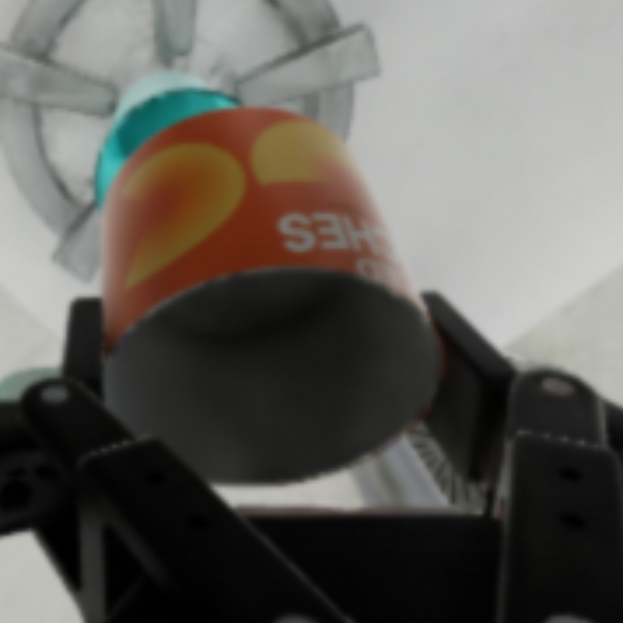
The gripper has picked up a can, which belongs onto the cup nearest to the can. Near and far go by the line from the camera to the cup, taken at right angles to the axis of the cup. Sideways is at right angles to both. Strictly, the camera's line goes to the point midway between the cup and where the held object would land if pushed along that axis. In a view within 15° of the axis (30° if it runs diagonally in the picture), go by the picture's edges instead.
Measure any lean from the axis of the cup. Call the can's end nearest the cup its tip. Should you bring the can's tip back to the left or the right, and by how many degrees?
The left, 7°
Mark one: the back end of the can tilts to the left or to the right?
left
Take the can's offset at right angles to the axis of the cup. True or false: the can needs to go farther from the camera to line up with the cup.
False
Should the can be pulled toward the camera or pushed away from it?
pulled
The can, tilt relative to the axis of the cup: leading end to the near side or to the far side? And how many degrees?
17° to the near side
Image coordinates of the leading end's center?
(231, 221)
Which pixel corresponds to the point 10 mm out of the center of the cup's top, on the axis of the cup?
(190, 194)
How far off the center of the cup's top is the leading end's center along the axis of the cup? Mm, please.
Can't tell exactly at this size: roughly 0 to 21 mm. A closer look would settle it.
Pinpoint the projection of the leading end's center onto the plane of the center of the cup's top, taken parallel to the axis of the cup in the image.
(224, 206)
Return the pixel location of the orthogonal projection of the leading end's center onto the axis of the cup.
(191, 197)
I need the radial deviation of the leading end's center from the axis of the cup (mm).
12
